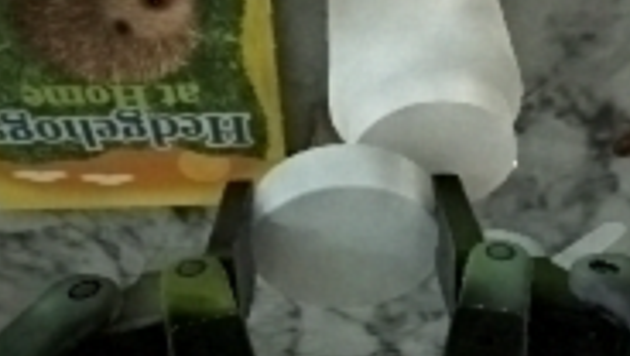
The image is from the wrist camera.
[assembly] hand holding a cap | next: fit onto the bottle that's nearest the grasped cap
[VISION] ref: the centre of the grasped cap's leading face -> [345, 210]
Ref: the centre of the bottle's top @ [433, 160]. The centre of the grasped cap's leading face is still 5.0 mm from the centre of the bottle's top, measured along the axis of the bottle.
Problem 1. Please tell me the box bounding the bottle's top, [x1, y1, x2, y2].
[350, 100, 518, 211]

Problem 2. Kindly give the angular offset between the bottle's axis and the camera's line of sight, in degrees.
49.3°

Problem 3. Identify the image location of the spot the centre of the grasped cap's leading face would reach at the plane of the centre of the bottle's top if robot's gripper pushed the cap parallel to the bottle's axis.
[344, 195]

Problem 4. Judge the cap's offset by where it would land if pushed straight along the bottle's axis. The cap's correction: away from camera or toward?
Toward the camera.

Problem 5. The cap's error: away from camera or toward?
Away from the camera.

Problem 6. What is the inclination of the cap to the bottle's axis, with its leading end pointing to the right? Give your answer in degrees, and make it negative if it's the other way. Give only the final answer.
-0.8

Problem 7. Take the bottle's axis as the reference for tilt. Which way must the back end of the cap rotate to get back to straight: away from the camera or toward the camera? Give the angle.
Away from the camera, 3.6°

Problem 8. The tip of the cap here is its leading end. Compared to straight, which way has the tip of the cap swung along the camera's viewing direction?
Away from the camera

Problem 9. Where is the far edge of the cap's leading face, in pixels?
[353, 267]

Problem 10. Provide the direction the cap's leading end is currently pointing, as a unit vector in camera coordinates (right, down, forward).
[-0.03, -0.63, 0.77]

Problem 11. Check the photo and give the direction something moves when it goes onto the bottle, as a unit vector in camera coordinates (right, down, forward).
[-0.02, -0.68, 0.73]

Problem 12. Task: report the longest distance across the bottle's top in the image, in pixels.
168 px

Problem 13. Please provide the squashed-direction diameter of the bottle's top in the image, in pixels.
109 px
